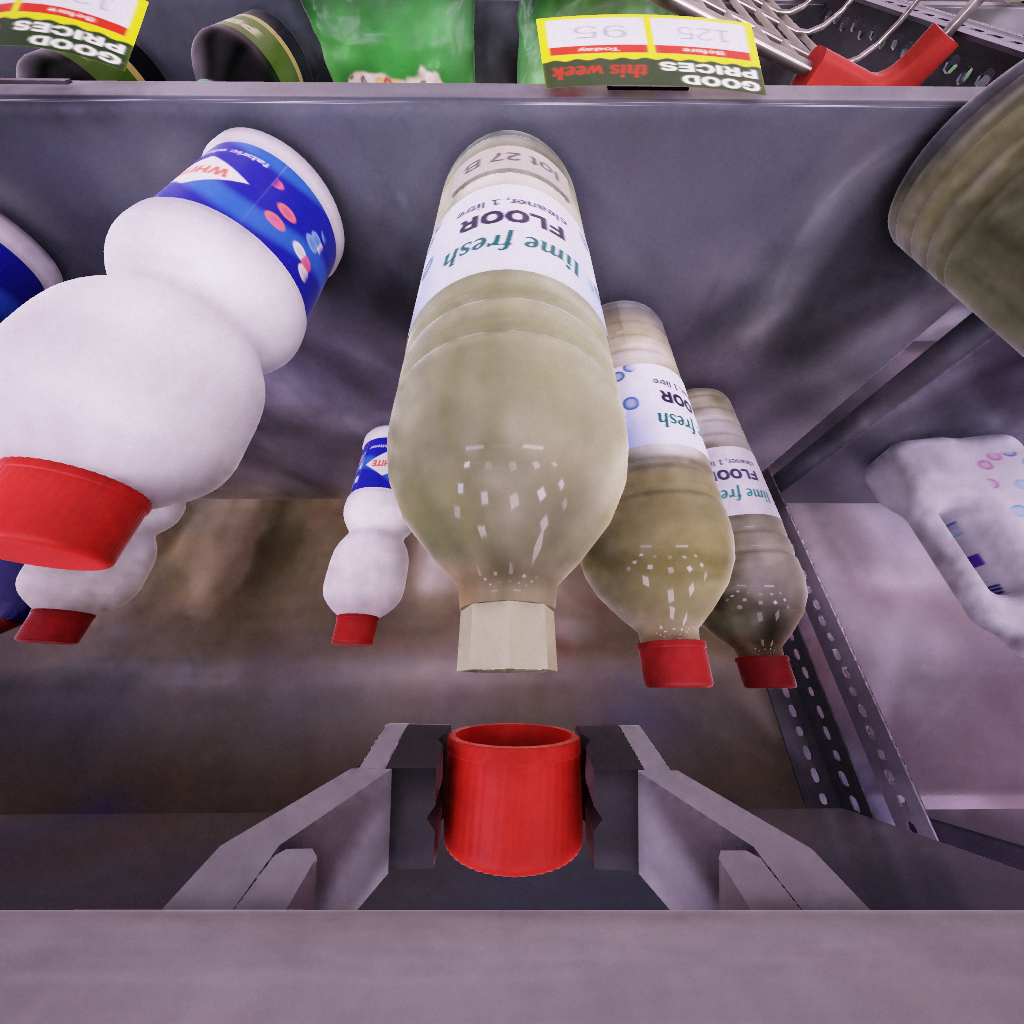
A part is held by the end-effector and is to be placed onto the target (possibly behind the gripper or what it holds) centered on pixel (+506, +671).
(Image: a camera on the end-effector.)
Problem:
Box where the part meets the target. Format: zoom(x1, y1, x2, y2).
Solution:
zoom(380, 600, 690, 910)
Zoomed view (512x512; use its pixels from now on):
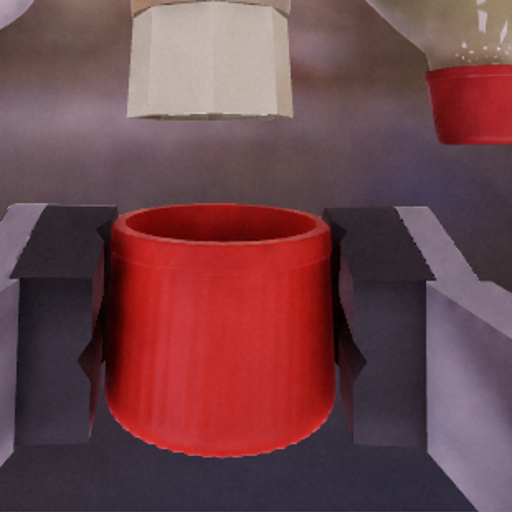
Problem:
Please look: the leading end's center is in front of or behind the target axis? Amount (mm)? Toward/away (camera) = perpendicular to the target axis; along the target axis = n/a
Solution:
Hard to tell from this view: probably between 9.0 mm in front and 11.0 mm behind. I'd look again from closer, or from another side.
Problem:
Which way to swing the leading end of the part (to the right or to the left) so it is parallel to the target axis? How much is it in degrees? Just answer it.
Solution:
1° left
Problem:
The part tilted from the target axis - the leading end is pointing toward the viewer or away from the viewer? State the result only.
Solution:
Toward
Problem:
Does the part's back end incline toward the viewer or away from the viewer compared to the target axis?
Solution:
Away
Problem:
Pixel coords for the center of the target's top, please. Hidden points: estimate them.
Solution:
[209, 118]
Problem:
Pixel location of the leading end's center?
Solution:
[220, 220]
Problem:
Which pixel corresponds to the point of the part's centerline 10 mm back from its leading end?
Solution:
[220, 309]
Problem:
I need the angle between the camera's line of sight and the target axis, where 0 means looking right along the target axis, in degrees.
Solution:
87
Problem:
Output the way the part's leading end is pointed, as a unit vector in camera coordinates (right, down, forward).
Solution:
[0.01, -0.91, 0.42]
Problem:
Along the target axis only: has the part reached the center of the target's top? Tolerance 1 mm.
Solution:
No
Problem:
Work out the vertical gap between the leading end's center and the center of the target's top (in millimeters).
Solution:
13.1
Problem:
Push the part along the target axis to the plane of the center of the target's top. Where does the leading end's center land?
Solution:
[220, 117]
